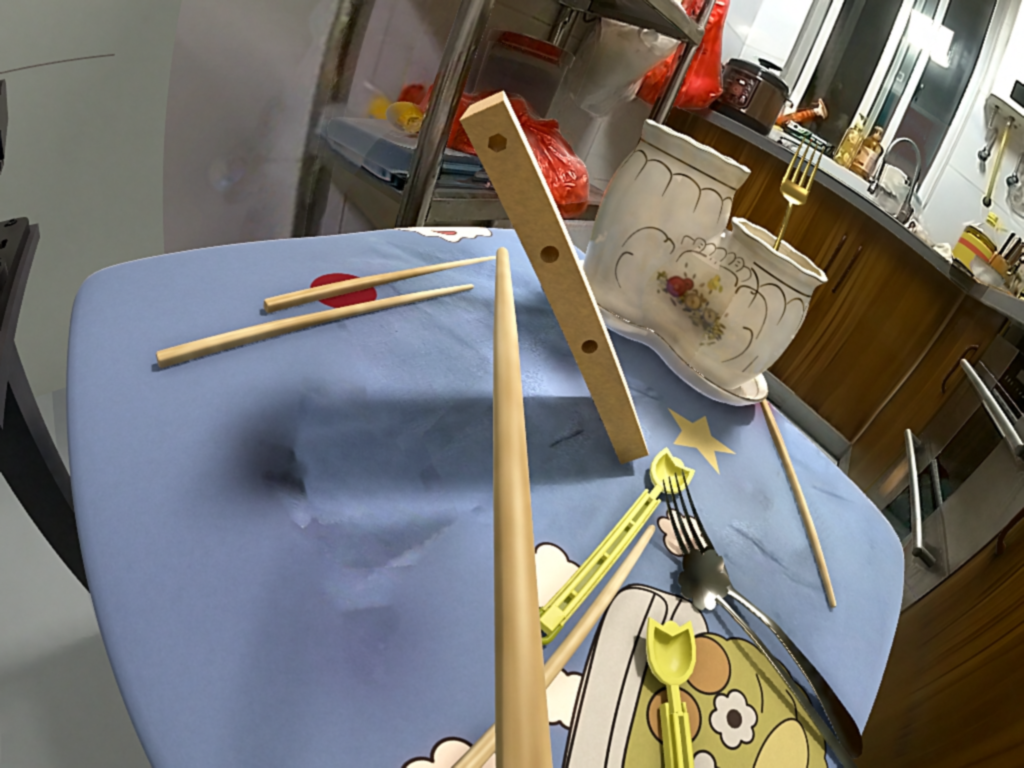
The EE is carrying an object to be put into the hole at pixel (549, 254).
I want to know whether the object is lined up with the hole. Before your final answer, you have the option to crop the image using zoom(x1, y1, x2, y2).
zoom(380, 130, 560, 310)
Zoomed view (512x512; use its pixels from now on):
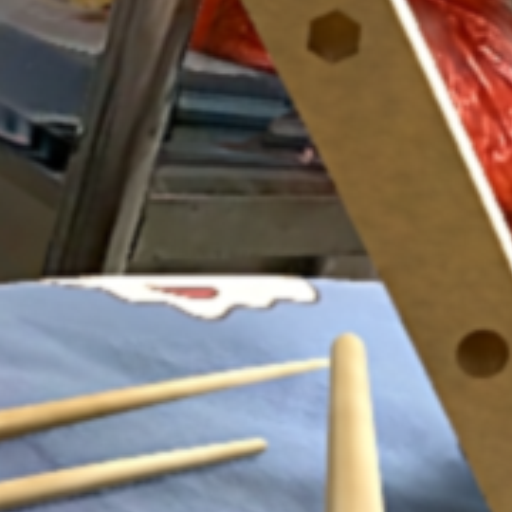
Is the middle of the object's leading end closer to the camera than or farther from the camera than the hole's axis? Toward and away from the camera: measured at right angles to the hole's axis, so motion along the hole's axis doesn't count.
closer
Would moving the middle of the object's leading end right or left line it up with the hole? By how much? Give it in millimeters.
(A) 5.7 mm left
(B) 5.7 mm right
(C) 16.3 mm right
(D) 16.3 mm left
C
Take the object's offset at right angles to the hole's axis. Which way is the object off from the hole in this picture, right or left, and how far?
Left, 16.3 mm
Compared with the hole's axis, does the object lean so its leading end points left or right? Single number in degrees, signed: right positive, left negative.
-0.8
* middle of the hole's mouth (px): [482, 354]
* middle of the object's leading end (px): [347, 344]
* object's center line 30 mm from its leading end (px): [352, 466]
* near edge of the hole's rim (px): [480, 329]
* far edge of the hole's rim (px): [485, 378]
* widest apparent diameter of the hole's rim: 54 px
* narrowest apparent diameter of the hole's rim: 49 px
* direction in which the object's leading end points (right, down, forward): [-0.03, -0.64, 0.77]
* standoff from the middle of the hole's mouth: 16.1 mm
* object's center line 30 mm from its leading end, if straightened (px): [347, 464]
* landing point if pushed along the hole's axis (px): [347, 295]
